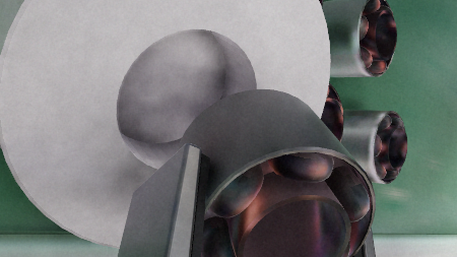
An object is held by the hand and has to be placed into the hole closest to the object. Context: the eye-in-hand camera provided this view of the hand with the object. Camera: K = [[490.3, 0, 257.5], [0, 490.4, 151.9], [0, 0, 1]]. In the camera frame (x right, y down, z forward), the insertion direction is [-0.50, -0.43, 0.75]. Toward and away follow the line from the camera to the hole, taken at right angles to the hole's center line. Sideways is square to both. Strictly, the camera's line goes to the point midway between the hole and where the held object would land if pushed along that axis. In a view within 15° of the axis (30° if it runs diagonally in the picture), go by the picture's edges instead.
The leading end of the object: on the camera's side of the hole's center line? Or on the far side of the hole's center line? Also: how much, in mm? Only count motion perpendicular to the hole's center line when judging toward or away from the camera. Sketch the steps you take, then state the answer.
Leading end at (252, 160), hole at (191, 104)
Gap along the axis ≈ 22.2 mm
Pushed straight in, it lands at (218, 130)
Its miss has a component of 37.1 px away from the camera
Scale that way ≈ 2.66 px/mm
Offset = 37.1 / 2.66 = 13.9 mm
=> far side, 13.9 mm

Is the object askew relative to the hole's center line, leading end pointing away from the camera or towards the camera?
away

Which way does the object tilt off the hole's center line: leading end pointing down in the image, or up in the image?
up

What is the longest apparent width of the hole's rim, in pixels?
151 px

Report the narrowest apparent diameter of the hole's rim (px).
130 px

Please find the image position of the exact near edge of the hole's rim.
(137, 56)

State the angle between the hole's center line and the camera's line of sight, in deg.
32°

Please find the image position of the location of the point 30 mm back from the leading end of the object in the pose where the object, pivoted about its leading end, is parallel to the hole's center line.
(313, 215)
